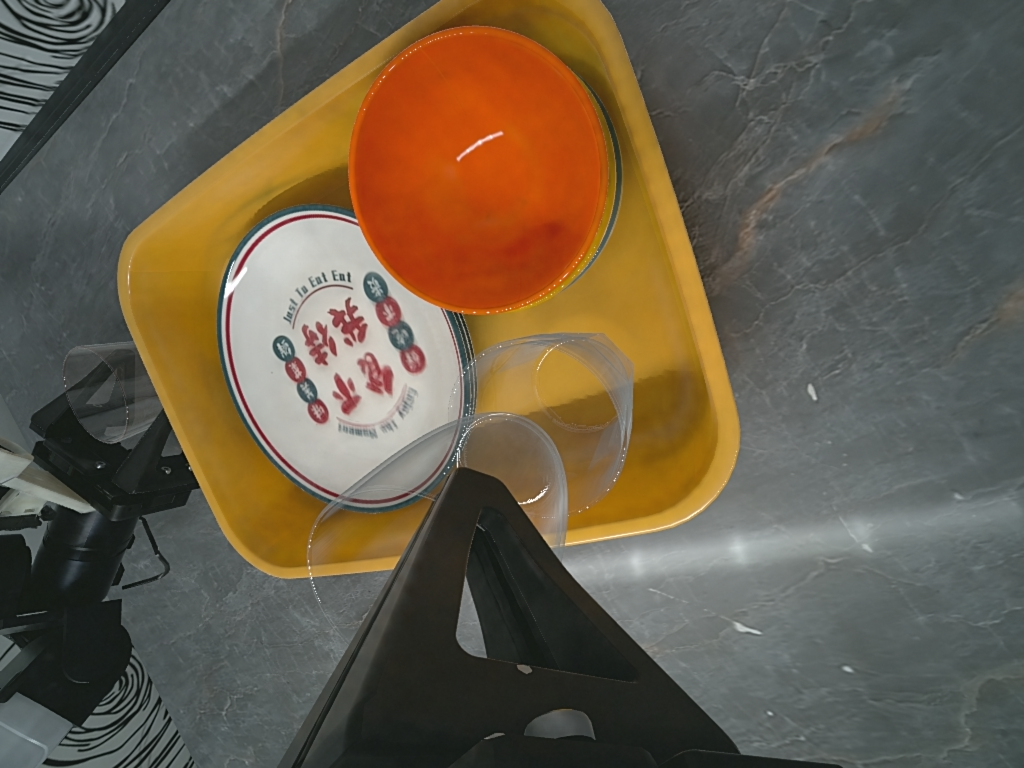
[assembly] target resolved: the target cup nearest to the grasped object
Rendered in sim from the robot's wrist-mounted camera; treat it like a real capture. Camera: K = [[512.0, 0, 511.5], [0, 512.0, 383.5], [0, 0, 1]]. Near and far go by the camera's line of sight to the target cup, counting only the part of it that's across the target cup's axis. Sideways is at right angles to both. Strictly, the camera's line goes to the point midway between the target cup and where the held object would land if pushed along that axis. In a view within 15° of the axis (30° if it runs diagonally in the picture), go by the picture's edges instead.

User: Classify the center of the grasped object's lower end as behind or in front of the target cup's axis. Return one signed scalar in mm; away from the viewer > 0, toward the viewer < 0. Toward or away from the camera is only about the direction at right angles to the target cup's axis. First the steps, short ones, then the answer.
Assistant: Leading end at [508, 461], target cup at [530, 432]
Gap along the axis ≈ 10.9 mm
Pushed straight in, it lands at [517, 452]
Its miss has a component of 22.9 px away from the viewer
Scale that way ≈ 1.94 px/mm
Offset = 22.9 / 1.94 = 11.8 mm
Answer: 11.8

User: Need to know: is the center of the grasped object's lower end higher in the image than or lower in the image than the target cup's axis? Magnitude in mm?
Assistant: lower, 2.1 mm

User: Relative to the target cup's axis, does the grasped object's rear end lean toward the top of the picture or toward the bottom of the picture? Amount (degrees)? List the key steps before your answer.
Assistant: Leading end at [508, 461]
10 mm back along its center line: [500, 473]
If it were straight, that would be at [498, 471]
The difference has a component of 2.7 px toward the bottom of the picture
At about 2.44 px/mm, that's 2.7 / 2.44 = 1.1 mm
Its rear end leans asin(1.1 / 10) = 6° that way, so its leading end points toward the top of the picture
Answer: down, 6°

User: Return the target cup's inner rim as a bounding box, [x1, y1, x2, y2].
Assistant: [452, 343, 621, 514]

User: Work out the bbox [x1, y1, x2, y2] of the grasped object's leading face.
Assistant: [458, 411, 562, 509]

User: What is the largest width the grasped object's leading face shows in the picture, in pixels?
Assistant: 110 px

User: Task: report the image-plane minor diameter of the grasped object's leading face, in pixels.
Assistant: 91 px

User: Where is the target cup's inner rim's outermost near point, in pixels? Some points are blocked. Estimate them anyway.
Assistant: [591, 372]

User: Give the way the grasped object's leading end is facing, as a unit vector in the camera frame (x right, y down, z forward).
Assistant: [0.31, -0.34, 0.89]

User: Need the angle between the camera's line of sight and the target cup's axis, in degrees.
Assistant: 29°

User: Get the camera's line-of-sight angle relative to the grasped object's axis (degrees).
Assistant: 34°

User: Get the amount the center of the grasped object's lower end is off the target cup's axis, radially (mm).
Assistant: 11.9 mm
